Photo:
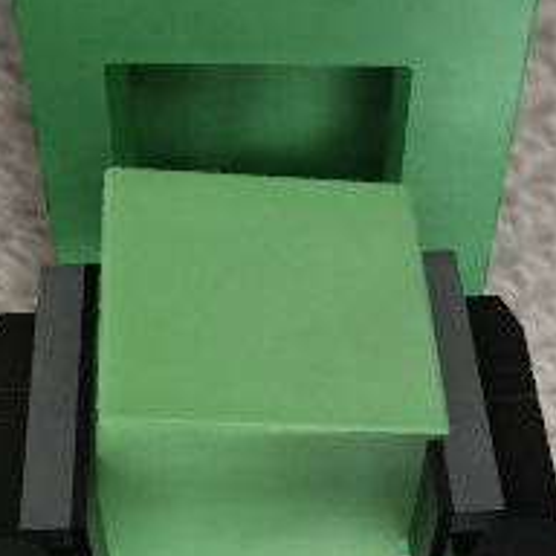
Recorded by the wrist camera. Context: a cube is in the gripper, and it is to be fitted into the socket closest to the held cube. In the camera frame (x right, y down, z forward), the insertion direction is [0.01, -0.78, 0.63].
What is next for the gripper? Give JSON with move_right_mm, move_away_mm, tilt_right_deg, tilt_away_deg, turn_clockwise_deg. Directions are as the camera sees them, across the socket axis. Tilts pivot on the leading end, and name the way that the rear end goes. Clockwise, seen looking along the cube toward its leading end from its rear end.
{"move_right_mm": 1.7, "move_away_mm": -2.6, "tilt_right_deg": -4, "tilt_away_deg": -3, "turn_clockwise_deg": -7}
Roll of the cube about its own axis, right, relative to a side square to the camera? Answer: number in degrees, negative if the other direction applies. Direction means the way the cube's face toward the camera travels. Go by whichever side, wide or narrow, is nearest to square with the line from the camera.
8.8
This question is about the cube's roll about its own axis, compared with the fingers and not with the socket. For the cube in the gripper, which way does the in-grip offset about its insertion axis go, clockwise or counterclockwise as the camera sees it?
clockwise
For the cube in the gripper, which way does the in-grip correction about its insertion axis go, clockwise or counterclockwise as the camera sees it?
counterclockwise
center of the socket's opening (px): (258, 182)
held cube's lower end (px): (242, 274)
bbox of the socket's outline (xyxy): [103, 62, 413, 283]
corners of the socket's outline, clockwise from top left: (103, 62), (413, 66), (389, 283), (127, 280)
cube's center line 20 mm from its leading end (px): (249, 402)
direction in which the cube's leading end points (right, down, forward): [-0.05, -0.81, 0.58]
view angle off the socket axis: 41.5°
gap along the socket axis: 15 mm
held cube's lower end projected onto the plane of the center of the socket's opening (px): (245, 196)
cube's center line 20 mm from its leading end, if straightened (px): (238, 396)
